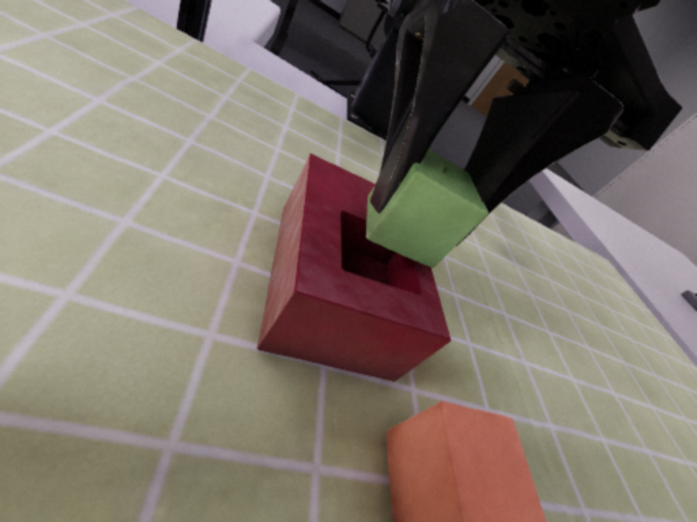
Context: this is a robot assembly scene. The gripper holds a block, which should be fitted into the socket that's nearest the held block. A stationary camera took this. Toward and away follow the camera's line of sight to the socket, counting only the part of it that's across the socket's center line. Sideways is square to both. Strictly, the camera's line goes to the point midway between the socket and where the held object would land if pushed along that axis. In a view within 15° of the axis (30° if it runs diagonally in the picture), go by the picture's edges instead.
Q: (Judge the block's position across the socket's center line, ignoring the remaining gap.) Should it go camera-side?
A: Yes.
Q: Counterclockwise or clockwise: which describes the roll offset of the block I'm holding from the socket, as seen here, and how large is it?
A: Clockwise, 6°.
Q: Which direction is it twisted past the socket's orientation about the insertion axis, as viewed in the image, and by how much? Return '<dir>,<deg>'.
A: clockwise,6
